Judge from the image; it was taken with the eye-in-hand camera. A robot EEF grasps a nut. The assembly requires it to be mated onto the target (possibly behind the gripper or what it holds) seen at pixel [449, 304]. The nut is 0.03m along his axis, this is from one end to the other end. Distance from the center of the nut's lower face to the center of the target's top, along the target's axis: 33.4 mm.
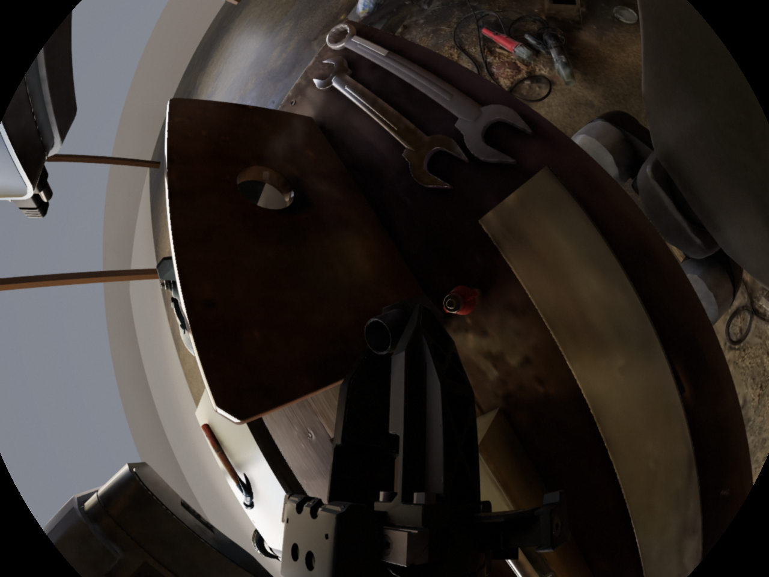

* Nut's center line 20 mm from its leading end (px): (394, 330)
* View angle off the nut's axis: 36°
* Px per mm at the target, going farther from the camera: 1.6
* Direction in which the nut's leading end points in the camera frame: [0.66, -0.11, 0.74]
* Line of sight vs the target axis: 23°
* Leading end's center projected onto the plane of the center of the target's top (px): (448, 311)
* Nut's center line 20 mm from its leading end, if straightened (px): (398, 329)
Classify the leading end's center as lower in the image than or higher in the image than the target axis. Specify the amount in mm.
3.7 mm lower
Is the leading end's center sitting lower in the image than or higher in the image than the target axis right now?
Lower
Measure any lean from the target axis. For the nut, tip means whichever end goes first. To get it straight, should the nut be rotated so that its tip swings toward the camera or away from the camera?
Away from the camera
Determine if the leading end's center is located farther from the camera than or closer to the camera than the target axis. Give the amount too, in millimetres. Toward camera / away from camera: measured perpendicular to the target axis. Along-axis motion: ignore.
2.0 mm farther
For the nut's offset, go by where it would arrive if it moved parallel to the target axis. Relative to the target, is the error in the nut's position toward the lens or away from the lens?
Away from the lens
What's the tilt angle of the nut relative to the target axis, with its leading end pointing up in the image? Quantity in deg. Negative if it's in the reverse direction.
0
